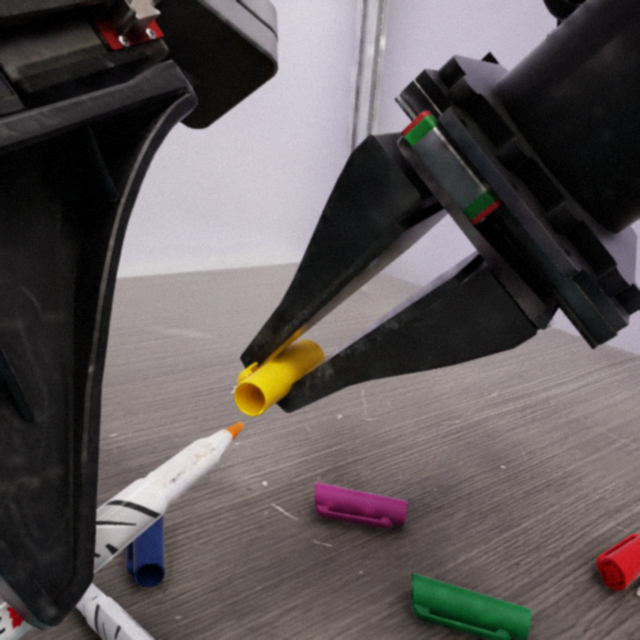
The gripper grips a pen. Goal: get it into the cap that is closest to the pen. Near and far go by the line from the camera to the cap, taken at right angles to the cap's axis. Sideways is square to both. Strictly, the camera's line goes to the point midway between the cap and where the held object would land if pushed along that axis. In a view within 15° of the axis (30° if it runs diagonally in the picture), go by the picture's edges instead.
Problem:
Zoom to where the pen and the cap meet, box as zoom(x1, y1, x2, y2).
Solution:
zoom(160, 330, 320, 490)
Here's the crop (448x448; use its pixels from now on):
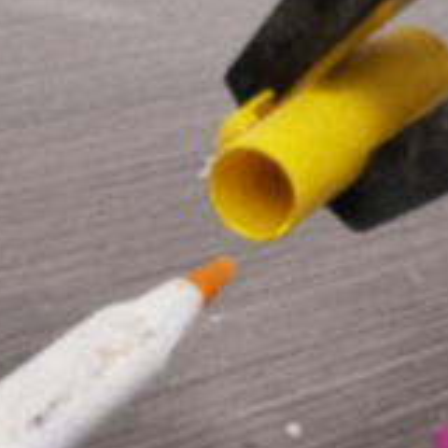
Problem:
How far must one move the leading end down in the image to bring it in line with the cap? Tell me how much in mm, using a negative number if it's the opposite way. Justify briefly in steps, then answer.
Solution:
Leading end at [230, 263], cap at [252, 193]
Gap along the axis ≈ 8.5 mm
Pushed straight in, it lands at [270, 230]
Its miss has a component of 40.6 px down in the image
Scale that way ≈ 9.87 px/mm
Offset = 40.6 / 9.87 = 4.1 mm
Answer: -4.1
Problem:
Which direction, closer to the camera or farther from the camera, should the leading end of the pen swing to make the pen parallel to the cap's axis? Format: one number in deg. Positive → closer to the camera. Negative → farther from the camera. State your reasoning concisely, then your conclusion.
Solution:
If it were straight, the pen would be seen about 38° from end-on
It's seen about 46° from end-on
Its rear end leans 46 - 38 = 8° farther from the camera, so its leading end points closer to the camera
Answer: -8
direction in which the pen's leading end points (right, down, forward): [0.48, -0.33, 0.81]
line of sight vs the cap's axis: 36 degrees
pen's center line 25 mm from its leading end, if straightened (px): [86, 380]
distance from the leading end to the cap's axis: 4.2 mm
